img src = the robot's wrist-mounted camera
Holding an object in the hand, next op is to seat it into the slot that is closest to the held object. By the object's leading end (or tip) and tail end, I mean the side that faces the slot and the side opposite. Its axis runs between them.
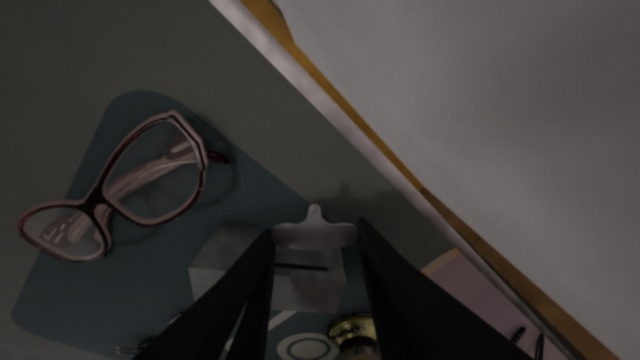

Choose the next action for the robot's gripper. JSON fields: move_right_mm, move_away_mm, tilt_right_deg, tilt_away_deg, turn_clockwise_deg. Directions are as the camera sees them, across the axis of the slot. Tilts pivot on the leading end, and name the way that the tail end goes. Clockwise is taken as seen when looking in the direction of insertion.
{"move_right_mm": -11.6, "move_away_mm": 4.9, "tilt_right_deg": 9, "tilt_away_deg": 0, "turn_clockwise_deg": 0}
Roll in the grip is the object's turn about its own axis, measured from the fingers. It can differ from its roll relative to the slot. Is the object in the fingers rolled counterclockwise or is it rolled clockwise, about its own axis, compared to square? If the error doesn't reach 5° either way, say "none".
none
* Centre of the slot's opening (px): (289, 266)
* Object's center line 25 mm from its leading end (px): (314, 209)
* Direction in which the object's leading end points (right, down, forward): [-0.02, 0.90, 0.43]
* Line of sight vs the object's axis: 44.3°
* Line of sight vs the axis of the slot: 39.6°
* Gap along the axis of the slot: 0.0203 m
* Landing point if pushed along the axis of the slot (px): (308, 276)
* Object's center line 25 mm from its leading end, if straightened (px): (322, 209)
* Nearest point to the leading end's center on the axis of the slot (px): (293, 239)
